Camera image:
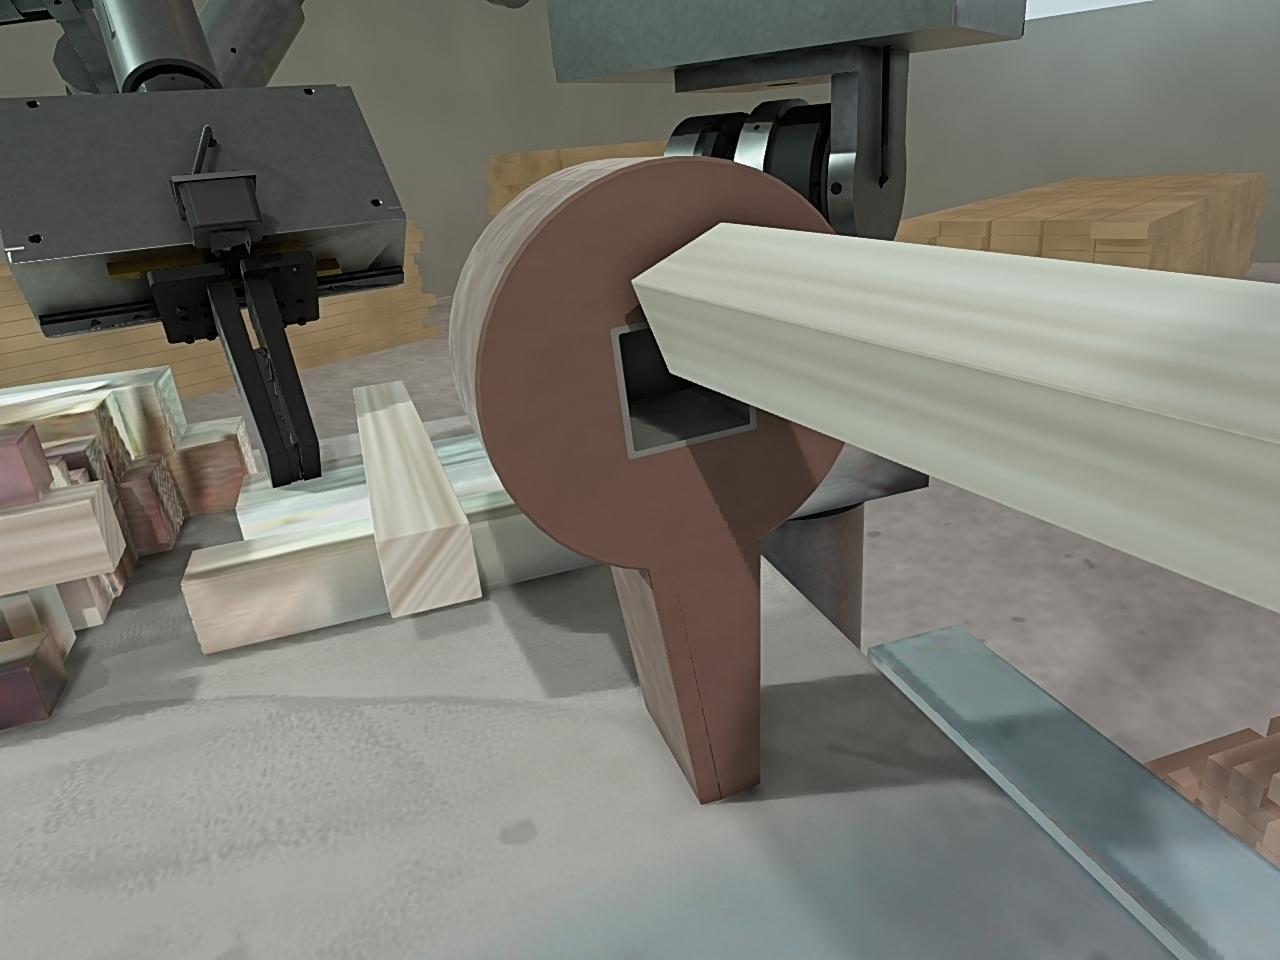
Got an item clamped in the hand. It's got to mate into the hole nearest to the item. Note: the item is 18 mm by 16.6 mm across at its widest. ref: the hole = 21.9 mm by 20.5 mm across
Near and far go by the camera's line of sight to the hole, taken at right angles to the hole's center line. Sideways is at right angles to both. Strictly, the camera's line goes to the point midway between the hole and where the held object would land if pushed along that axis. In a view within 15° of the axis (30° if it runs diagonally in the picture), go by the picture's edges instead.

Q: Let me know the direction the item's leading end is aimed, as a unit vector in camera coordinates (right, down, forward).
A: [-0.50, -0.31, 0.80]

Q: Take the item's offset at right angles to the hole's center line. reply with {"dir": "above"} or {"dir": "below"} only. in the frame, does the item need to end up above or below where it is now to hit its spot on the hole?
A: {"dir": "below"}

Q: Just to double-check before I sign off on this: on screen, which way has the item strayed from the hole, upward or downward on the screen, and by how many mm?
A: Upward, 12.4 mm

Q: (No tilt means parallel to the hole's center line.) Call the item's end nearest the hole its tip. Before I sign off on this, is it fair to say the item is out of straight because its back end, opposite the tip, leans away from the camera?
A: Yes

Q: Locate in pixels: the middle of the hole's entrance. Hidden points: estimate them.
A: (687,381)

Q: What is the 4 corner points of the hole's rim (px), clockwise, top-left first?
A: (618,334), (741,309), (750,424), (634,452)

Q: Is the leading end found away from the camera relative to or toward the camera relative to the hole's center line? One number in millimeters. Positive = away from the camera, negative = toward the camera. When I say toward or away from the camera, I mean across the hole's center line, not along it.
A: -8.2

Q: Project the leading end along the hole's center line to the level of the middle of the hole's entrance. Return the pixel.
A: (680,293)

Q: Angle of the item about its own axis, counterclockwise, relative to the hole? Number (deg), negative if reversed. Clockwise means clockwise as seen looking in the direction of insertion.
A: 18

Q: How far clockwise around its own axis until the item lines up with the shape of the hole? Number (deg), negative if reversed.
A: 18

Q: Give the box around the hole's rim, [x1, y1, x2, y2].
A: [618, 309, 750, 452]

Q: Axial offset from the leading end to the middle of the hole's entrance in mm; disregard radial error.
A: 6.4 mm

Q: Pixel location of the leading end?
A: (695,298)

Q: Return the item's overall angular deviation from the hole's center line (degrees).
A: 12°
